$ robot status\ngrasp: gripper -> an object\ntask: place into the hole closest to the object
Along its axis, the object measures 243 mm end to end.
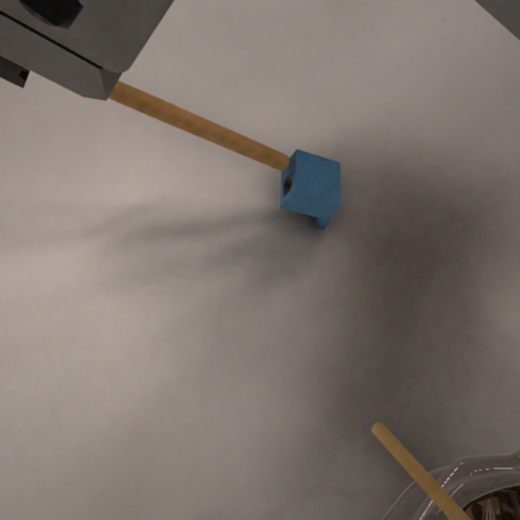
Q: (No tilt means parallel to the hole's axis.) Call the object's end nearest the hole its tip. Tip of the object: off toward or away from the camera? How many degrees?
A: Away, 7°
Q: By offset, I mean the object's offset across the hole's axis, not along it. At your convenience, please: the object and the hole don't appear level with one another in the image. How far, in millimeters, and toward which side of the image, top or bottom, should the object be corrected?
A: Toward the bottom, 9.2 mm
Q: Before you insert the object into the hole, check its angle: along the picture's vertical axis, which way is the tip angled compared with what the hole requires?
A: Down
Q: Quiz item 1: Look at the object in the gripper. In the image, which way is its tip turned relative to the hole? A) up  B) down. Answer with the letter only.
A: B
